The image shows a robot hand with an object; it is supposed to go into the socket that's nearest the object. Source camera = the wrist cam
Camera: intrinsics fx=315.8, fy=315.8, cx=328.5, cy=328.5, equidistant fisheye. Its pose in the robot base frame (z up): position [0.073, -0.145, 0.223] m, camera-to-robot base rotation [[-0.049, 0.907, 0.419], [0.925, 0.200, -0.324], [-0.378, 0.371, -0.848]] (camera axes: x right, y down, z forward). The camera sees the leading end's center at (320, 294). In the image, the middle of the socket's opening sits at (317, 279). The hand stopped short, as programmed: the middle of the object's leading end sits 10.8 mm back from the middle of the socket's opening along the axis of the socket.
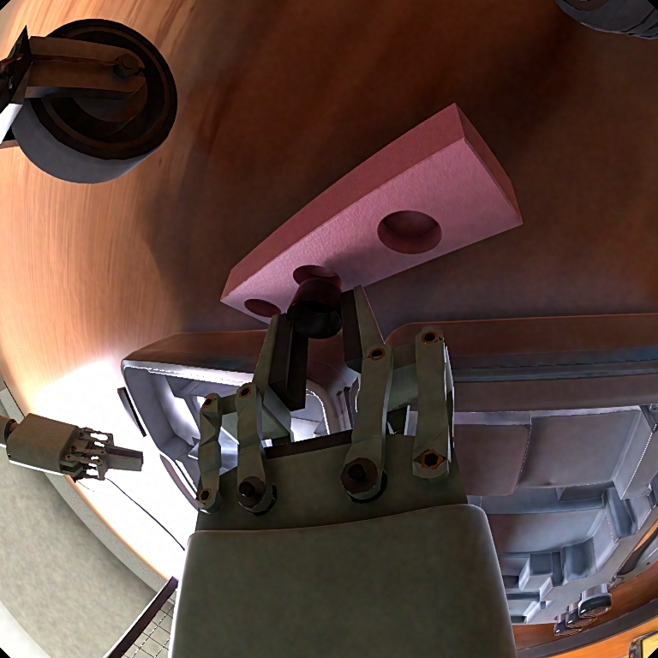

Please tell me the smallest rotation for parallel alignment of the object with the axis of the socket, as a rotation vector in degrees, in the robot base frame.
[1, 16, -4]
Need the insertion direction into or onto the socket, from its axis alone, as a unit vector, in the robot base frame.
[-0.66, -0.15, -0.74]
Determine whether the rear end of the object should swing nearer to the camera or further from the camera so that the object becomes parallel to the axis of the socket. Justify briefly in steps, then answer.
If it were straight, the object would be seen about 61° from end-on
It's seen about 45° from end-on
Its rear end leans 61 - 45 = 16° nearer to the camera, so its leading end points further from the camera
Answer: further
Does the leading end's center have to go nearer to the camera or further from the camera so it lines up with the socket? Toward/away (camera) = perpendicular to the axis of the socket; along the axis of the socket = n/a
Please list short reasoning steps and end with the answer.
Leading end at (320, 294), socket at (317, 279)
Gap along the axis ≈ 10.8 mm
Pushed straight in, it lands at (324, 277)
Its miss has a component of 3.5 px nearer to the camera
Scale that way ≈ 0.94 px/mm
Offset = 3.5 / 0.94 = 3.7 mm
Answer: further
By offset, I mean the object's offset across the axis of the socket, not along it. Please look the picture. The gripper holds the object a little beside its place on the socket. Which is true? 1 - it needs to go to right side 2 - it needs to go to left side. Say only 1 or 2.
2
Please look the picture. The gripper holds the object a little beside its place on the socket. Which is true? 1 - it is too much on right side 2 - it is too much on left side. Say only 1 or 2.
1
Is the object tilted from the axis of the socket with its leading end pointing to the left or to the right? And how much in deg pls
2° right
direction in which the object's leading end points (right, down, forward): [0.16, -0.75, 0.64]
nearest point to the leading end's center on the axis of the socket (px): (313, 296)
